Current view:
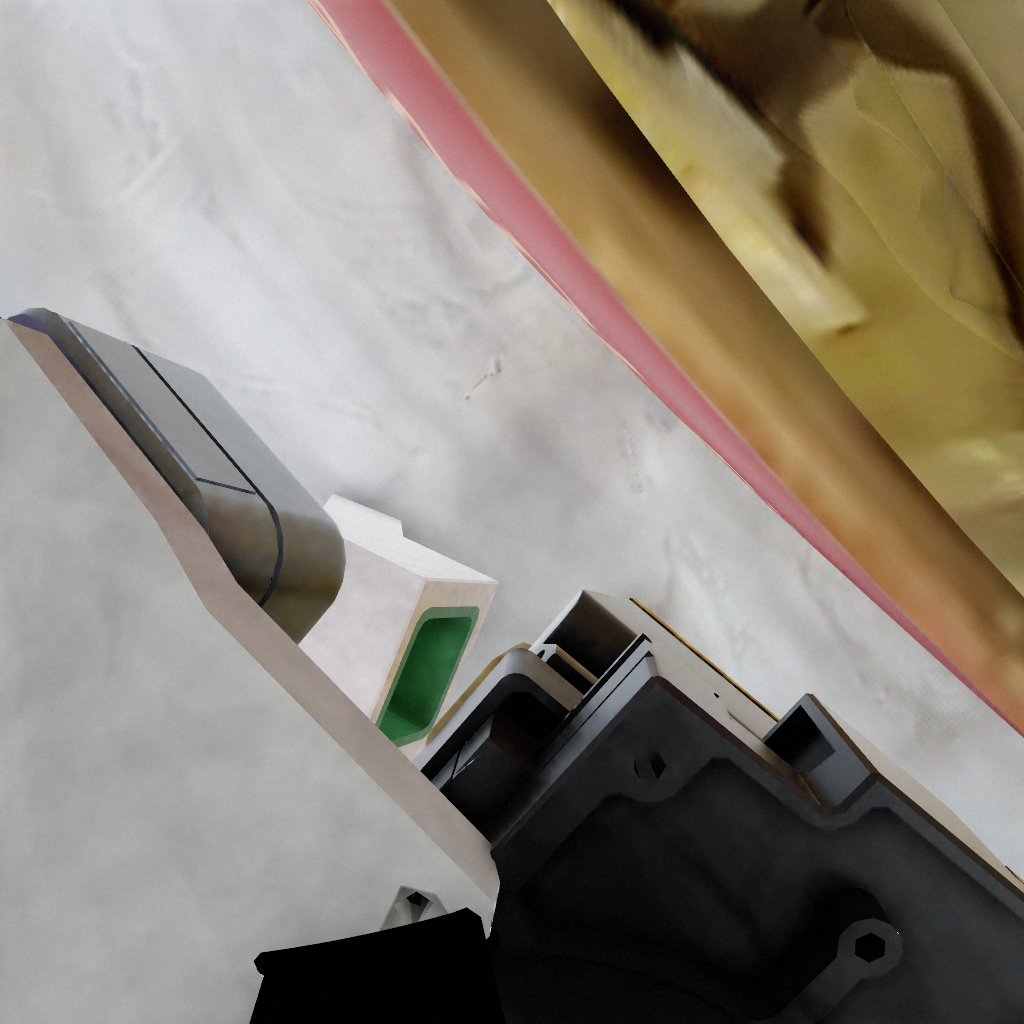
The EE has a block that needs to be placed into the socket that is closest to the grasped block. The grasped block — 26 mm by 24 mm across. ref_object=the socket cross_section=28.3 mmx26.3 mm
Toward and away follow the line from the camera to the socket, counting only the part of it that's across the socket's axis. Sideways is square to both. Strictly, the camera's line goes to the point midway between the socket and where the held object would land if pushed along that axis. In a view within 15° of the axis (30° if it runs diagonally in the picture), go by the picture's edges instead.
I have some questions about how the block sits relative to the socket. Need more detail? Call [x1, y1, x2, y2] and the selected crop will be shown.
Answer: [350, 530, 630, 810]
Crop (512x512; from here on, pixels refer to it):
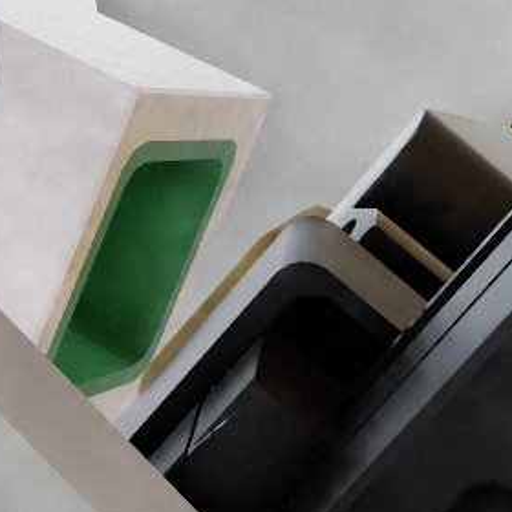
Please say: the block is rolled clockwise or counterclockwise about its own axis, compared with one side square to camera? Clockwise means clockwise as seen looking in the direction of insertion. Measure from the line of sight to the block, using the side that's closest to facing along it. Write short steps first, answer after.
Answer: Across its leading end, its midline runs from (157, 364) to (295, 208)
Square to the camera, that would run from (149, 369) to (299, 207)
So it's rolled about 19° counterclockwise
Final answer: counterclockwise
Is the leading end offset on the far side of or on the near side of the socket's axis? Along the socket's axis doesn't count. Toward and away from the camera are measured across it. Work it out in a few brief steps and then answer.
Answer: Leading end at (225, 287), socket at (139, 269)
Gap along the axis ≈ 11.2 mm
Pushed straight in, it lands at (145, 244)
Its miss has a component of 7.4 px to the near side
Scale that way ≈ 3.13 px/mm
Offset = 7.4 / 3.13 = 2.4 mm
Final answer: near side
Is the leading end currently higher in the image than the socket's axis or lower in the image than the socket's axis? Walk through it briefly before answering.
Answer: Leading end at (225, 287), socket at (139, 269)
Gap along the axis ≈ 11.2 mm
Pushed straight in, it lands at (145, 244)
Its miss has a component of 24.8 px toward the top of the picture
Scale that way ≈ 8.71 px/mm
Offset = 24.8 / 8.71 = 2.8 mm
Final answer: higher
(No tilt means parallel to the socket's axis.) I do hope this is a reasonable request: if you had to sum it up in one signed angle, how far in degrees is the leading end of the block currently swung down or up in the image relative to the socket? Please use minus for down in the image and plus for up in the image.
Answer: +16°
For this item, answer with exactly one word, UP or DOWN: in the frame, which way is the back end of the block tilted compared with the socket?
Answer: DOWN
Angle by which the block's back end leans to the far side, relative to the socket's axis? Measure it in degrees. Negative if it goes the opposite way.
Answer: 14
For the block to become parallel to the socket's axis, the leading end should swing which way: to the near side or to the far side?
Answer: far side
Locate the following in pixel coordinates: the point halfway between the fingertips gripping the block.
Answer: (374, 415)
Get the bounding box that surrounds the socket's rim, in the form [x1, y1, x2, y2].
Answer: [38, 157, 228, 398]
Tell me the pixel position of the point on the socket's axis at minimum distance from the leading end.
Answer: (219, 313)
